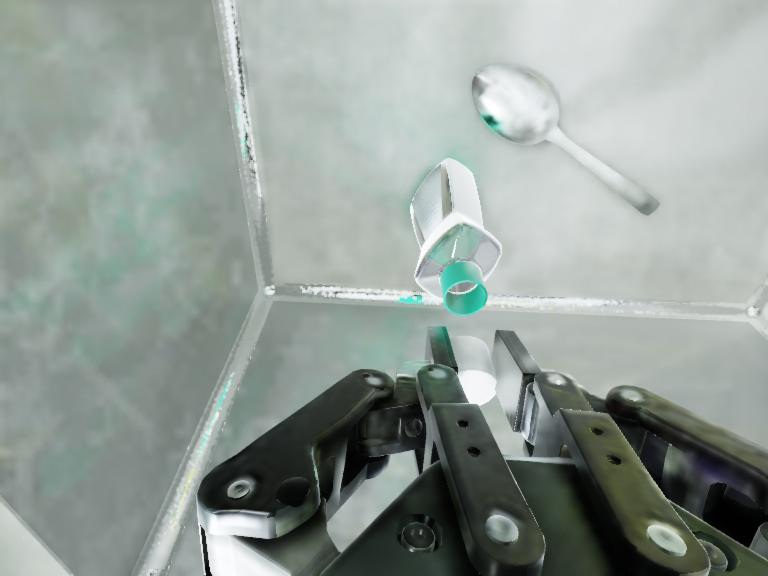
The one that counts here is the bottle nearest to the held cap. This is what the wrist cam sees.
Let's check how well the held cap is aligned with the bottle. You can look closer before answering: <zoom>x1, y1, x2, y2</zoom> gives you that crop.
<zoom>350, 240, 540, 430</zoom>
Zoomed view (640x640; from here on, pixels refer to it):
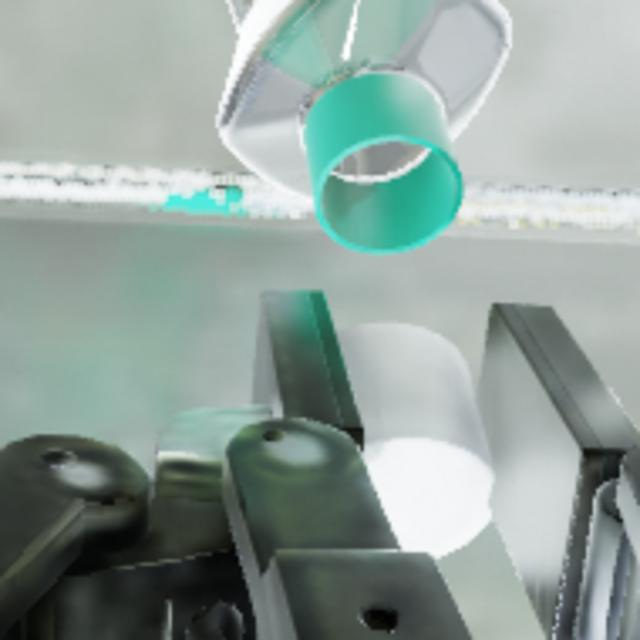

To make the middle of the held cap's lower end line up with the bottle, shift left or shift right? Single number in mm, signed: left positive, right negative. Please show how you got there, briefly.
Leading end at [373, 389], bottle at [388, 197]
Gap along the axis ≈ 27.2 mm
Pushed straight on, it lands at [347, 249]
Its miss has a component of 50.5 px left
Scale that way ≈ 7.39 px/mm
Offset = 50.5 / 7.39 = 6.8 mm
=> -6.8

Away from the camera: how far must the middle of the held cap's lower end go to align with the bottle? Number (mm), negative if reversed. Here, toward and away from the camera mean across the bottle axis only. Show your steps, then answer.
Leading end at [373, 389], bottle at [388, 197]
Gap along the axis ≈ 27.2 mm
Pushed straight on, it lands at [347, 249]
Its miss has a component of 43.9 px away from the camera
Scale that way ≈ 5.66 px/mm
Offset = 43.9 / 5.66 = 7.8 mm
=> -7.8

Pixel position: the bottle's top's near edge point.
[376, 137]

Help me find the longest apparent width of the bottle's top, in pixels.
152 px

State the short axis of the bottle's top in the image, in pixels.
116 px

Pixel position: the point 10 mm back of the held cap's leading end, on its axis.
[386, 452]

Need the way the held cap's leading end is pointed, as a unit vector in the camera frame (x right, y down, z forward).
[-0.01, -0.61, 0.79]

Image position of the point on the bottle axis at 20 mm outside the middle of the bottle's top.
[411, 294]
